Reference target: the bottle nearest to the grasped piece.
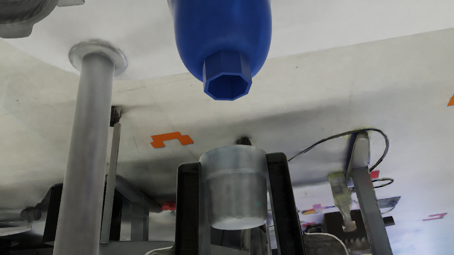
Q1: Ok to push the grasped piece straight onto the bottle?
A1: Not yet. Swing the grasped piece's rear end 3.5 deg to the near side, pivoting on its leading end. Shift the grasped piece 1.7 mm to the near side. Then guide it straight on.
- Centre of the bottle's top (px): (227, 87)
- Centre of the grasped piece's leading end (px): (233, 158)
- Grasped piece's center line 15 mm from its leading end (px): (237, 199)
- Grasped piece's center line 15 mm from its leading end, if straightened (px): (237, 198)
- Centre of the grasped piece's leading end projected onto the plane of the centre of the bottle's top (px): (227, 89)
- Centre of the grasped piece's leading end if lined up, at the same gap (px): (233, 156)
